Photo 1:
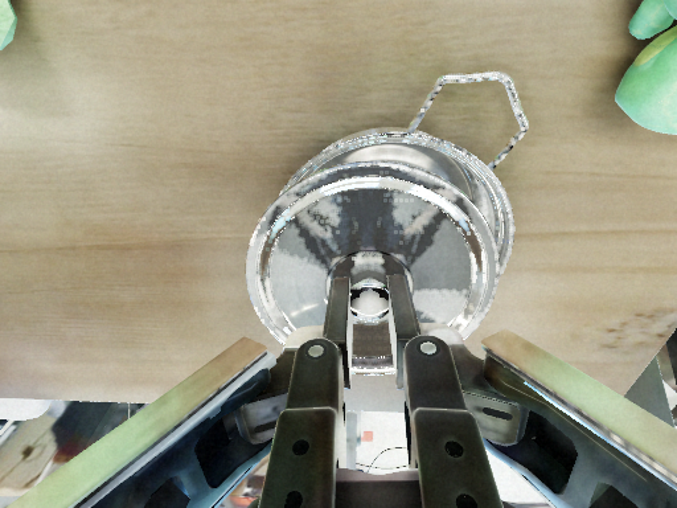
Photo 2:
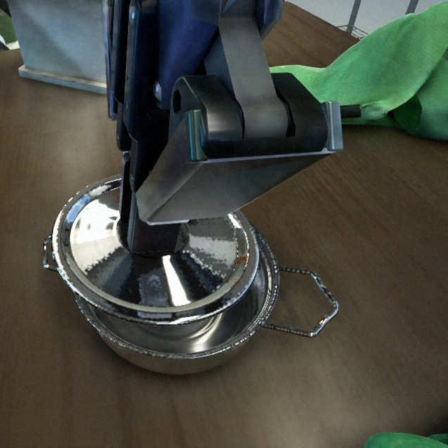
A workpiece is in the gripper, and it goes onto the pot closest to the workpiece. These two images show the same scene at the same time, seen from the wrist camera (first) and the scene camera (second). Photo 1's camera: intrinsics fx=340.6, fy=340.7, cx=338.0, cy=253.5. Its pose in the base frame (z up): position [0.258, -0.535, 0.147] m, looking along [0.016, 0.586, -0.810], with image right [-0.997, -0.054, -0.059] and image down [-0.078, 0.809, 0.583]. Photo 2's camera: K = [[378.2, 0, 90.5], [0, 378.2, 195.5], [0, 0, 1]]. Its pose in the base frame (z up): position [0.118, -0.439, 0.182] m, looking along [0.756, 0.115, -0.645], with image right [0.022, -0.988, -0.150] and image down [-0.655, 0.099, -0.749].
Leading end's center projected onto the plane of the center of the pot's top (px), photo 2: [152, 250]
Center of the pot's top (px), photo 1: [386, 254]
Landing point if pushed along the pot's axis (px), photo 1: [368, 266]
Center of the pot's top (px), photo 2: [168, 260]

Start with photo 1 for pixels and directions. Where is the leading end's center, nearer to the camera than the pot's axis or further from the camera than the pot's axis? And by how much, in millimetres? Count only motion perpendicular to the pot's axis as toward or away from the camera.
Further, 6.0 mm
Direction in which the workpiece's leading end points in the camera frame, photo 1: [0.06, -0.48, 0.87]
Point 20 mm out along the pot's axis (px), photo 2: [168, 232]

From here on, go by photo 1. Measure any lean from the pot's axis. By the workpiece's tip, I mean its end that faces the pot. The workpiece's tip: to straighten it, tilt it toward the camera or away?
Toward, by 7°.

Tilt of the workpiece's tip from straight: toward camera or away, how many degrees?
Away, 7°
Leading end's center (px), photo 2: [151, 236]
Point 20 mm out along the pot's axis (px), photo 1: [389, 286]
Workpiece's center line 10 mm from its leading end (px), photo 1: [369, 298]
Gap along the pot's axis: 11.2 mm
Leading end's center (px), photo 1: [368, 284]

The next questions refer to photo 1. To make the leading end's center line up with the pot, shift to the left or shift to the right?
Right
